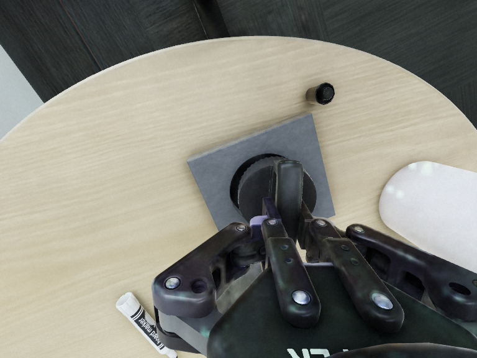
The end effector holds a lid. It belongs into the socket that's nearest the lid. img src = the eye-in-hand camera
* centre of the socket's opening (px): [266, 190]
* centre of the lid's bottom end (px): [273, 190]
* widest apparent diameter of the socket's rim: 74 px
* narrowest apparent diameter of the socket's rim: 67 px
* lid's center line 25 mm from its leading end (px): [277, 203]
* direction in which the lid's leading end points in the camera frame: [0.01, -0.38, 0.93]
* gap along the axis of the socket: 6.4 mm
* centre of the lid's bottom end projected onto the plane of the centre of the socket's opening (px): [272, 188]
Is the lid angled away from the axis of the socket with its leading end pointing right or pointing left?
right
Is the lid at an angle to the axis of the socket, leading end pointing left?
no
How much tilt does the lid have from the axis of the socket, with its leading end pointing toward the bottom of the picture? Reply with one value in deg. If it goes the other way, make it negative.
-4
